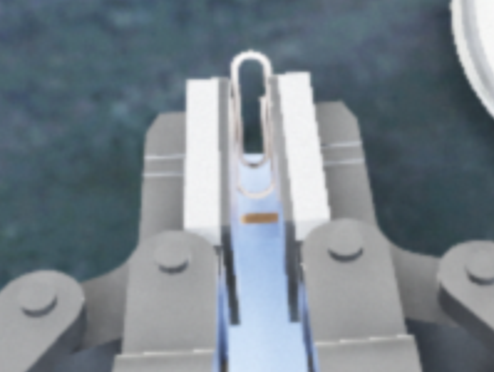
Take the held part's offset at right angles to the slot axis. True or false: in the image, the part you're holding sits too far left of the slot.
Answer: True
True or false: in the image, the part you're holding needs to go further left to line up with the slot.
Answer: False
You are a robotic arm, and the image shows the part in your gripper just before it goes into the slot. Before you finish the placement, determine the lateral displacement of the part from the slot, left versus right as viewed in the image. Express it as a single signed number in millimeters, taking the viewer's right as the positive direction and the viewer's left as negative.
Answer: -1.9 mm
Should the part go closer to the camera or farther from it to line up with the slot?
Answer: Farther
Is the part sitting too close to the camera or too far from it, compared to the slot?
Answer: Too close
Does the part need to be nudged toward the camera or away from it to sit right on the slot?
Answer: Away from it
